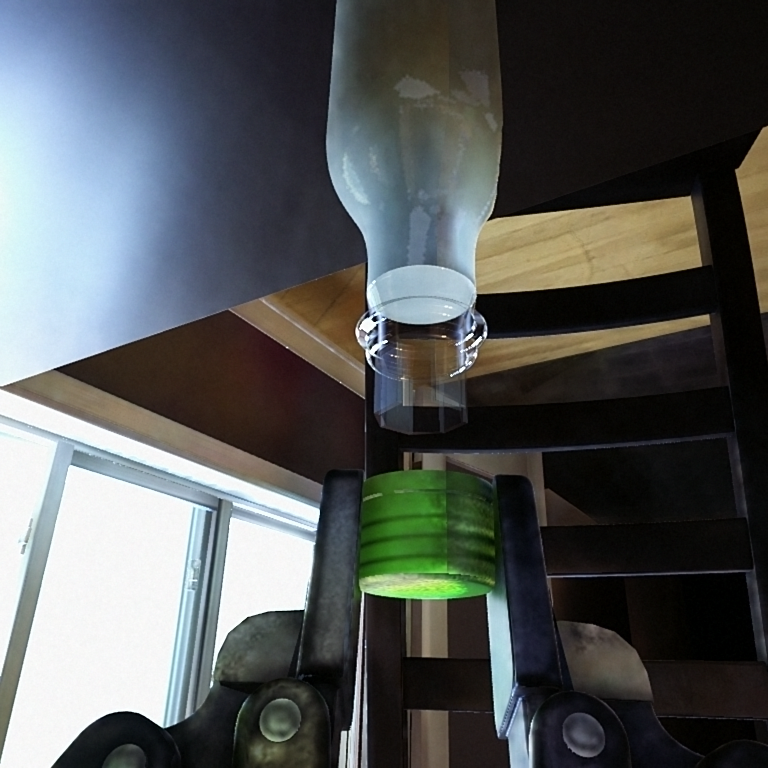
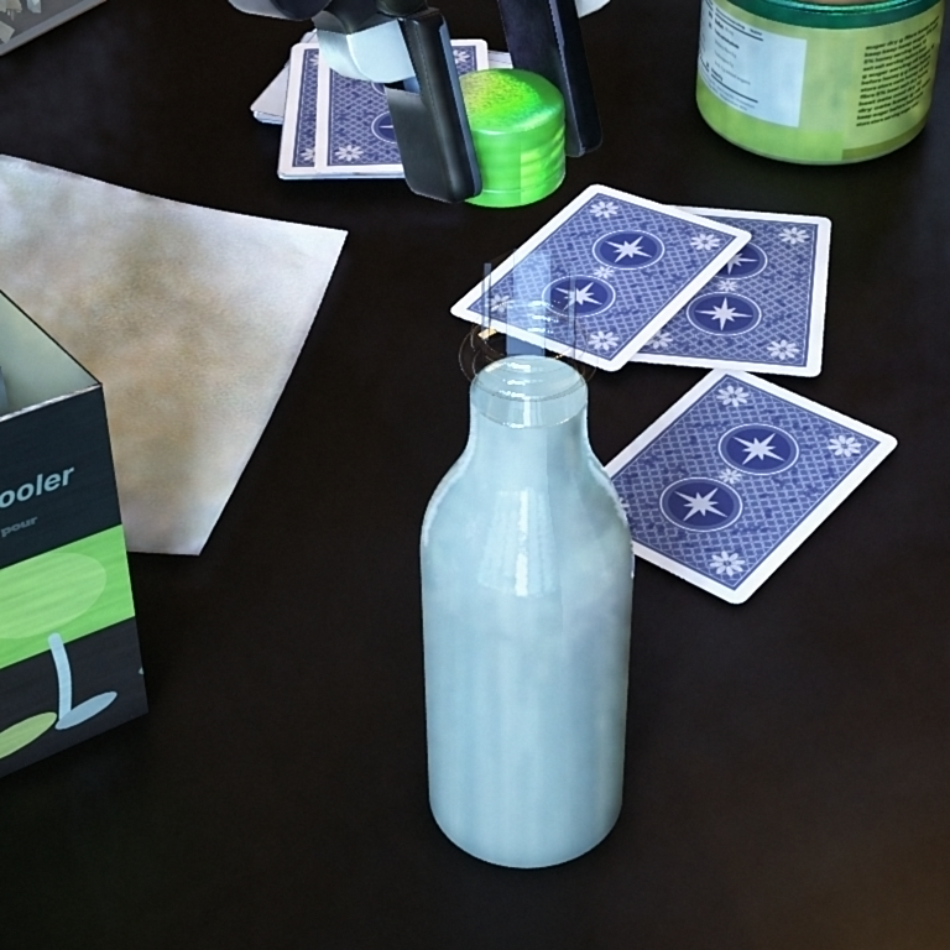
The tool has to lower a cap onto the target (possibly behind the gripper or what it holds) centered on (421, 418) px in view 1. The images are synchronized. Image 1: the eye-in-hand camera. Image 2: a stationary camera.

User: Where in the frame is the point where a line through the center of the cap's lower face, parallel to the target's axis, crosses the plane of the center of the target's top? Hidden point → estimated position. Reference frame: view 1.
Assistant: (424, 397)
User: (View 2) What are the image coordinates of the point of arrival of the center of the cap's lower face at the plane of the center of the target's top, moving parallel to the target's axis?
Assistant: (501, 249)
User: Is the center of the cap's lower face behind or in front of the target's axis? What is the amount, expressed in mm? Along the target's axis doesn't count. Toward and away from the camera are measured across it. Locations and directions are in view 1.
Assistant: in front, 11.2 mm
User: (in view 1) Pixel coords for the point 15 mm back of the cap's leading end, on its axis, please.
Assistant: (425, 574)
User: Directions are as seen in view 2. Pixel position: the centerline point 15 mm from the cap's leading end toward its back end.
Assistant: (500, 108)
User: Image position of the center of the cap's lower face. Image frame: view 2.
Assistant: (501, 173)
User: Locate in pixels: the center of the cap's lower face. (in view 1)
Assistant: (424, 491)
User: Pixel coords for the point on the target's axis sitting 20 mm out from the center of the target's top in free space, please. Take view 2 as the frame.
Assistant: (530, 195)
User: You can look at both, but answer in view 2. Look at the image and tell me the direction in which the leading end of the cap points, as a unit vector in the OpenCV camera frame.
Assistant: [0.02, 0.76, 0.65]
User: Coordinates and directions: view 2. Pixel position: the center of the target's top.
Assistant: (529, 276)
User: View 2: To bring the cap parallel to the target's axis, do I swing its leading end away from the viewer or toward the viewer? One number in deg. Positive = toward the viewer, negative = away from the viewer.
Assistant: -1
